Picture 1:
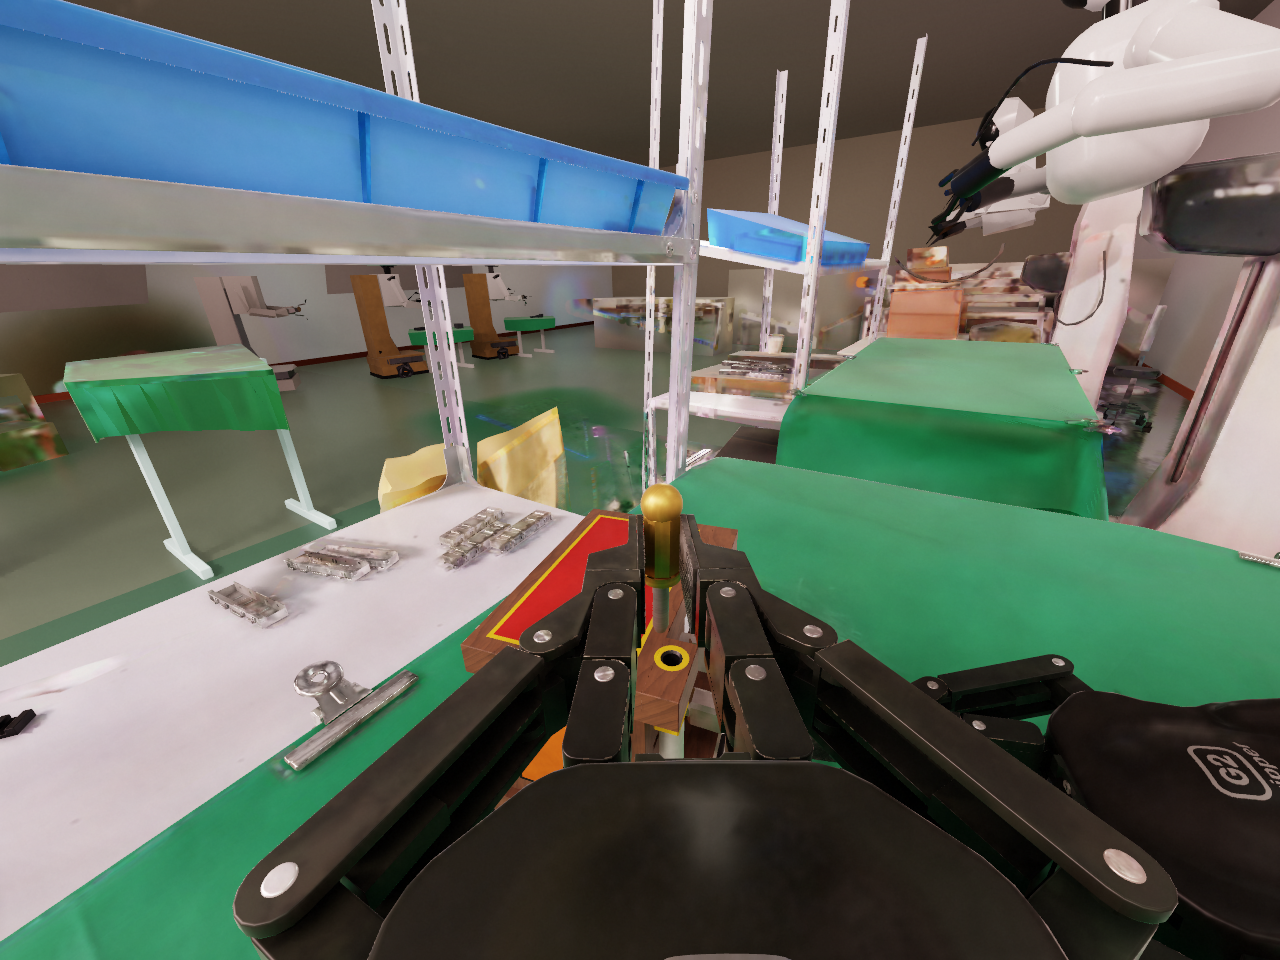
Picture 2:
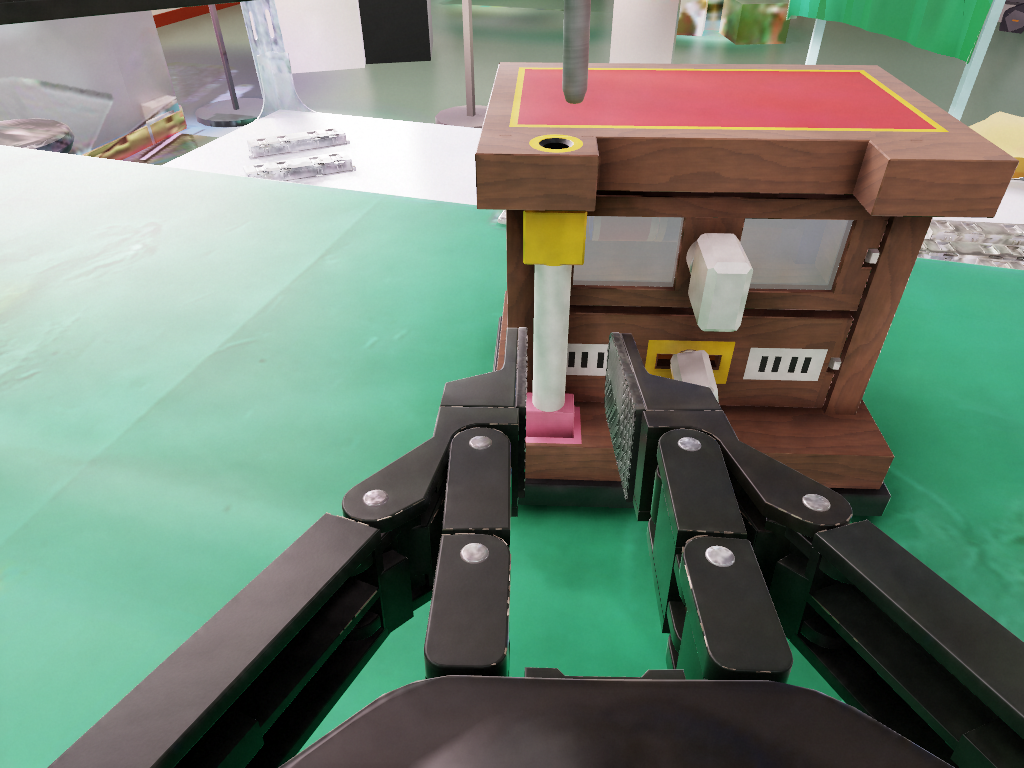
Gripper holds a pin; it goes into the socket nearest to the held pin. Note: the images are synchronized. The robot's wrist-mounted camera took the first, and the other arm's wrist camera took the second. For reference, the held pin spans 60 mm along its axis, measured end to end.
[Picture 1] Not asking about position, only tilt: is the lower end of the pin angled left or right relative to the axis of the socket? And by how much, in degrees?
left, 1 degree

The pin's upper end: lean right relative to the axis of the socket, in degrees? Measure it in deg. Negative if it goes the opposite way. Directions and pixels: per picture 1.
1

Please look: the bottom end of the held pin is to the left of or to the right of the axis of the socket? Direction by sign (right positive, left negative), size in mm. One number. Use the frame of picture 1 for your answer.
-4

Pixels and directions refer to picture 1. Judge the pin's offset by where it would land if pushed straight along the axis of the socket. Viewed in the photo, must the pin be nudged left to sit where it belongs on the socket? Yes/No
No

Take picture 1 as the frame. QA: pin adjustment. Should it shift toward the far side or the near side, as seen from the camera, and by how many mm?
Near side, 6 mm

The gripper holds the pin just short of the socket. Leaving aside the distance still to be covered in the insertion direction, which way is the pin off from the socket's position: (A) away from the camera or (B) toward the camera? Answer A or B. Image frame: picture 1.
A

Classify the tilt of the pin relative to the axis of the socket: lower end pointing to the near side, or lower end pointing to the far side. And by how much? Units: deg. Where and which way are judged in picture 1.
far side, 1 degree
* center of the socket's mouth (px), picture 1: x=671, y=657
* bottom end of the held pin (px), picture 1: x=660, y=629
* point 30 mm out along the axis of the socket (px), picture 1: x=672, y=590
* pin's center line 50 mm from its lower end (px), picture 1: x=661, y=512
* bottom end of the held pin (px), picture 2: x=574, y=101
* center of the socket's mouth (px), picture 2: x=556, y=143
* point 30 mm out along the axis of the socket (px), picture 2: x=560, y=3
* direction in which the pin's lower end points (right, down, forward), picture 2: [0.03, 0.78, 0.62]
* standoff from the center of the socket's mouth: 8 mm
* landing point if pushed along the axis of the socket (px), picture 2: x=572, y=135
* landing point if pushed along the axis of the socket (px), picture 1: x=660, y=646

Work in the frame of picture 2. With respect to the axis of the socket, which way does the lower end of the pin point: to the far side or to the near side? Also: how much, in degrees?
far side, 1 degree
